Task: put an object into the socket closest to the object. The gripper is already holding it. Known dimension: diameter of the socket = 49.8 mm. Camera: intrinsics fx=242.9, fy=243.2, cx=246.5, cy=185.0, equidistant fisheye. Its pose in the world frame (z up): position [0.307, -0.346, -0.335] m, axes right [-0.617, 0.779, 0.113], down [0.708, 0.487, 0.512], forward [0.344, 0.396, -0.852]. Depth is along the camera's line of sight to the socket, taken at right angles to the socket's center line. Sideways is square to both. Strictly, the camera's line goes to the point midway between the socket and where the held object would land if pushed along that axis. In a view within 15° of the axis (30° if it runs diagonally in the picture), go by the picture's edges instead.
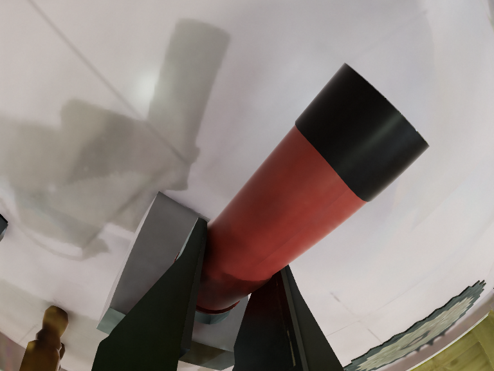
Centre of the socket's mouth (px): (201, 291)
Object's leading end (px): (208, 277)
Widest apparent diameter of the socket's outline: 73 px
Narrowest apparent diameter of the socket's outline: 50 px
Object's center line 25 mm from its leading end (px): (226, 262)
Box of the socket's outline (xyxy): [168, 261, 231, 324]
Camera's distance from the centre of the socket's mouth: 17.2 cm
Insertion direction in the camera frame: [-0.62, 0.71, 0.34]
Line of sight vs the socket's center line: 45°
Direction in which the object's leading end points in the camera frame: [-0.50, 0.62, 0.60]
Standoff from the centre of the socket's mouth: 22.1 mm
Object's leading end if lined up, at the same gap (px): (219, 275)
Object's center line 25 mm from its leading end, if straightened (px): (233, 254)
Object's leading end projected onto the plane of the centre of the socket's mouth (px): (190, 294)
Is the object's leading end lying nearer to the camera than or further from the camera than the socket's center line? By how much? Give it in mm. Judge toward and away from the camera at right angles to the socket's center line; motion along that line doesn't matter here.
Nearer, 9.6 mm
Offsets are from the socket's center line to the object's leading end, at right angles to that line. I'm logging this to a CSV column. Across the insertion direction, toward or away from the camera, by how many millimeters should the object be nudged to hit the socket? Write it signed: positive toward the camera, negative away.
-9.6
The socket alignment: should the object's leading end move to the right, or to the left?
Right
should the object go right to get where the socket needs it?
yes
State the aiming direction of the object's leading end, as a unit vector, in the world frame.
[0.96, 0.15, -0.25]
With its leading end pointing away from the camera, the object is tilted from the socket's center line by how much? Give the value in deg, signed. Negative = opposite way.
17
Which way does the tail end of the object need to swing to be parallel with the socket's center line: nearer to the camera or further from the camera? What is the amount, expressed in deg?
Further, 17°
